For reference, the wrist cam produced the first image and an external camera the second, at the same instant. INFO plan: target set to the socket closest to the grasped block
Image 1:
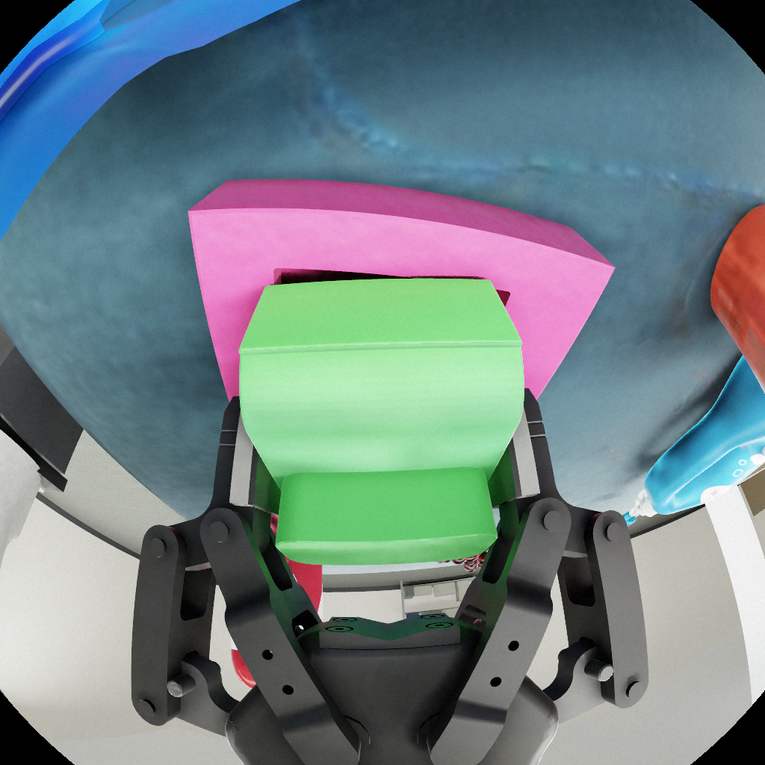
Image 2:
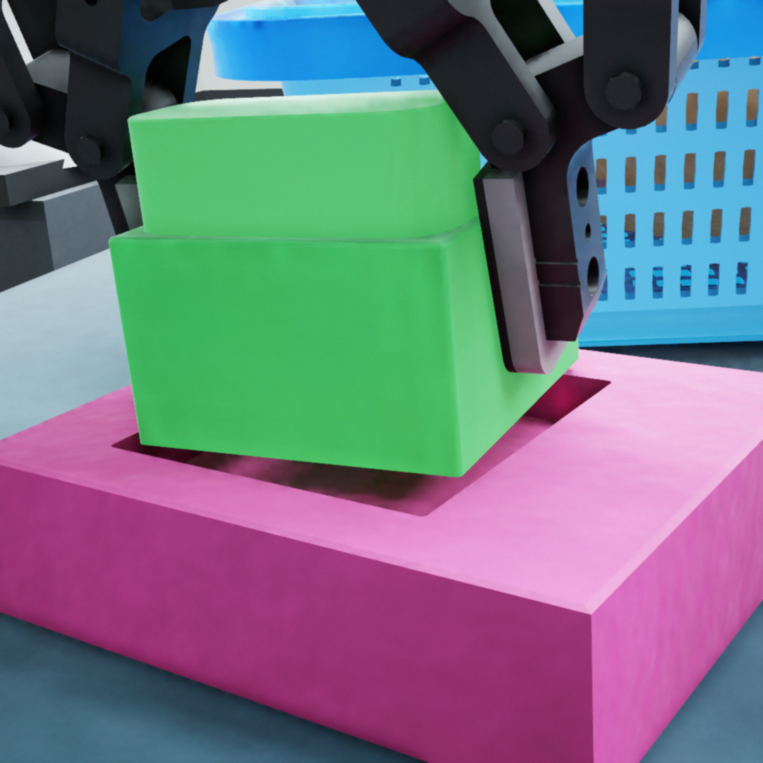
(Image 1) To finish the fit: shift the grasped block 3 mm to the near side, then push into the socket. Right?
Not yet. That move goes the wrong way. Twist the grasped block 9° clockwise, as seen from its rear end. Move the grasped block 3 mm to the far side. Then push it straight in.
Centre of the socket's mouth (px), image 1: (382, 365)
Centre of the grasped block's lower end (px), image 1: (379, 363)
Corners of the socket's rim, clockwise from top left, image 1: (273, 267), (511, 292), (449, 427), (286, 420)
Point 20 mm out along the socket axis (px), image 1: (385, 413)
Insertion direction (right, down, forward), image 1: [-0.06, -0.73, 0.68]
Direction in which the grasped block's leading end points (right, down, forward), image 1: [-0.03, -0.74, 0.68]
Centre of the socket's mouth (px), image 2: (368, 412)
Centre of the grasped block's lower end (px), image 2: (370, 398)
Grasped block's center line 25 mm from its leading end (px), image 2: (358, 269)
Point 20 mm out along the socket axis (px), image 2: (360, 309)
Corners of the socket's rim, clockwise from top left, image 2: (108, 446), (330, 341), (613, 381), (424, 517)
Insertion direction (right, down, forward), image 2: [0.07, 0.94, 0.32]
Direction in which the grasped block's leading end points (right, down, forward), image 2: [0.09, 0.94, 0.32]
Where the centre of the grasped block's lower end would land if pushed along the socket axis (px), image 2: (371, 407)
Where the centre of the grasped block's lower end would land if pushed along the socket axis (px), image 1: (379, 359)
